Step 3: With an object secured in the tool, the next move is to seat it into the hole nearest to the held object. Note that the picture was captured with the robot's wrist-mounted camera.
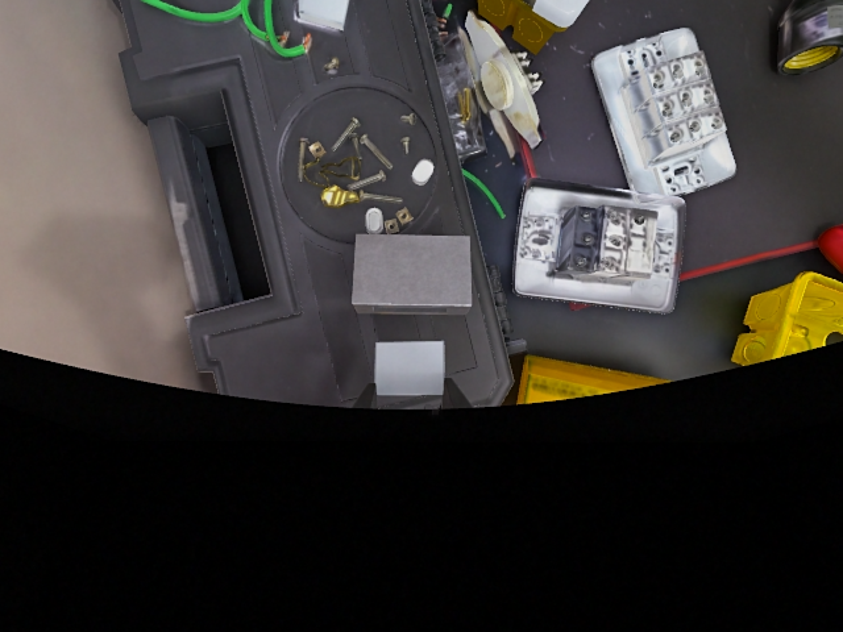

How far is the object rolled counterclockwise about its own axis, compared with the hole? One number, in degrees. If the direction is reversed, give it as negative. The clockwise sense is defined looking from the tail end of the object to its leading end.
7

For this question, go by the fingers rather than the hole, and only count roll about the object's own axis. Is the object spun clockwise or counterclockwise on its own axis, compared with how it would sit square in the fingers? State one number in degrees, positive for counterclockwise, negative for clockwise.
8
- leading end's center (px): [409, 342]
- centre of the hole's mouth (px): [410, 310]
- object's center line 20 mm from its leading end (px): [409, 393]
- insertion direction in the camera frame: [0.01, -0.97, 0.26]
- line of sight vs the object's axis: 79°
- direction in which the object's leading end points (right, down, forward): [0.00, -0.96, 0.26]
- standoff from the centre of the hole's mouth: 14.7 mm
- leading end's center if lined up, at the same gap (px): [409, 344]
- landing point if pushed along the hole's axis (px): [410, 307]
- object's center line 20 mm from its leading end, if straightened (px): [409, 393]
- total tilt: 1°
